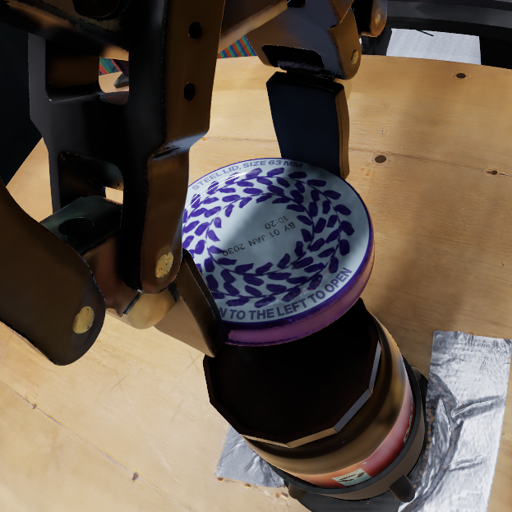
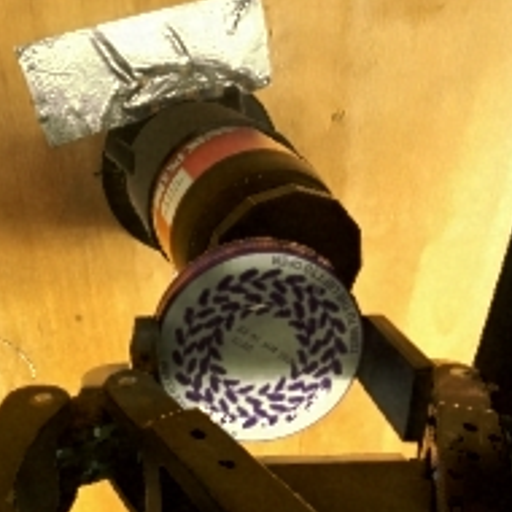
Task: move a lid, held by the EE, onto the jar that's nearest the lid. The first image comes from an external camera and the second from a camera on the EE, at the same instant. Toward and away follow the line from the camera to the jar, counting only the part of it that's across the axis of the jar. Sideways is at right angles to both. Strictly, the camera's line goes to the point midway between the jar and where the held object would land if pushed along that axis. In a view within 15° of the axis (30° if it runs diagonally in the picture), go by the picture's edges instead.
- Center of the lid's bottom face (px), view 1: [263, 248]
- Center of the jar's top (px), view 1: [285, 351]
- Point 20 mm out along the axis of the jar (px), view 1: [263, 325]
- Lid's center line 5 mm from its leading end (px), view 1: [260, 238]
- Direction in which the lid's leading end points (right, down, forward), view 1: [0.13, 0.45, 0.88]
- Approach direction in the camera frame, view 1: [0.36, 0.37, 0.86]
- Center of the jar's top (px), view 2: [287, 272]
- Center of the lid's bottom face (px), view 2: [254, 340]
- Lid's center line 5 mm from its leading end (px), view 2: [257, 346]
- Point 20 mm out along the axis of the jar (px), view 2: [311, 298]
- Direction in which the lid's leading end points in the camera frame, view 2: [-0.07, -0.33, 0.94]
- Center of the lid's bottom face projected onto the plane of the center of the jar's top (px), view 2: [230, 301]
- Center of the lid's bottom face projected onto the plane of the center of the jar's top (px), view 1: [289, 289]

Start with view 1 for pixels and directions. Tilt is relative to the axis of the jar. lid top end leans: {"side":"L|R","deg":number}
{"side":"R","deg":13}

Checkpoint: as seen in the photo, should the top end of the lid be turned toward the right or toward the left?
left

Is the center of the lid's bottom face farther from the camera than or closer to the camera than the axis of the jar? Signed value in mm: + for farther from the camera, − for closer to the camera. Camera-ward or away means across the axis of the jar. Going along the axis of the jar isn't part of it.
19

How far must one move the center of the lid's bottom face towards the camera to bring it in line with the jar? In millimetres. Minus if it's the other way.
19

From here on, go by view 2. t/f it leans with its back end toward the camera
true
